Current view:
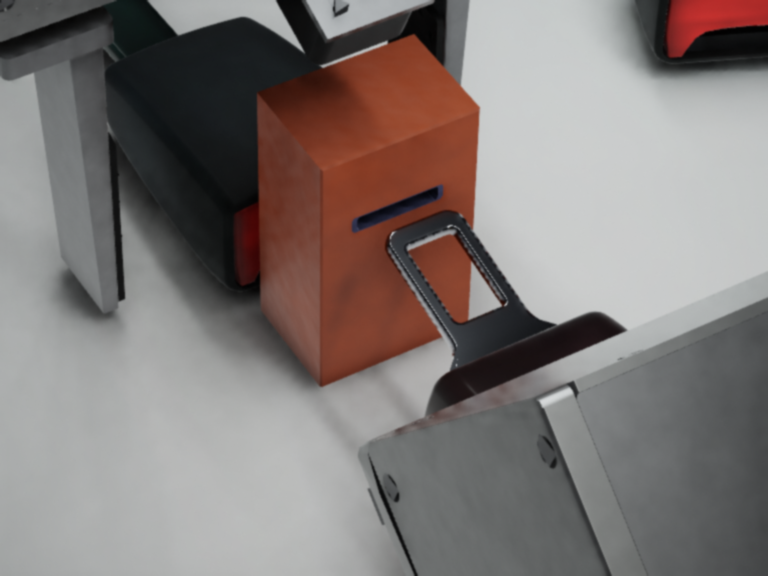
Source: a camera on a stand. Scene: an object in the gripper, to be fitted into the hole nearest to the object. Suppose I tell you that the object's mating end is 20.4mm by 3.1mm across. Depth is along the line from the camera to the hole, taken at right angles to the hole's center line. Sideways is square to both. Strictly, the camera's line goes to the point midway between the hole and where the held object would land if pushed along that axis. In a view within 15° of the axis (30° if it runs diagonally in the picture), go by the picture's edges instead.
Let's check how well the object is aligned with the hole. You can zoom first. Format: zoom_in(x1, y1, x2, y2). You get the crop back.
zoom_in(260, 60, 580, 380)
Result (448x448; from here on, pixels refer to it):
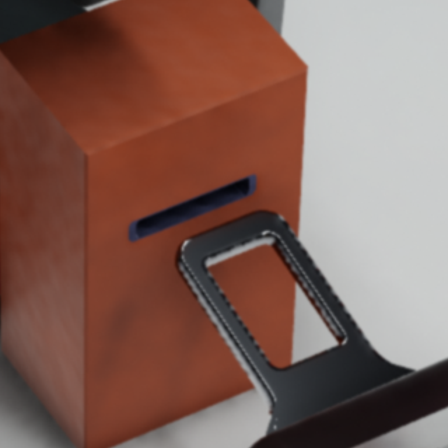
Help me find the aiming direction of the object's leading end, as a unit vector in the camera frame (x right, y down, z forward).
[-0.50, -0.76, 0.43]
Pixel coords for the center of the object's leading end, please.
[219, 227]
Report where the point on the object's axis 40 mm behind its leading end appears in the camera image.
[347, 417]
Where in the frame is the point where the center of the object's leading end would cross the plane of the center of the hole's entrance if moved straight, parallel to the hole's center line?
[196, 200]
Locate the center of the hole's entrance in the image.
[192, 208]
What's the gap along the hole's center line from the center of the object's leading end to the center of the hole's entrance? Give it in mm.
7.5 mm
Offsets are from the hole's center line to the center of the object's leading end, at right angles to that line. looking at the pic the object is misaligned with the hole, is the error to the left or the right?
to the right
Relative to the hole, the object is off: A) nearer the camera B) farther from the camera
A
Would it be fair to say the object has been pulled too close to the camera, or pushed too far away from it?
pulled
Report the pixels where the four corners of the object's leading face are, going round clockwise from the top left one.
[172, 242], [268, 203], [266, 213], [170, 252]
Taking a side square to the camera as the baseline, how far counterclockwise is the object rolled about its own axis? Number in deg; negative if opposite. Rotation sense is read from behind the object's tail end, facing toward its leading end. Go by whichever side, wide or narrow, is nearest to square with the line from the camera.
-26.1
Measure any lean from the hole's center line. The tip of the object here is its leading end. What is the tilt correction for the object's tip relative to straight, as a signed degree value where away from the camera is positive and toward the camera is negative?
+11.4°
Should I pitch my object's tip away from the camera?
Yes.
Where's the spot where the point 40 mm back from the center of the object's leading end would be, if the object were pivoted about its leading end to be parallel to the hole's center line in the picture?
[350, 383]
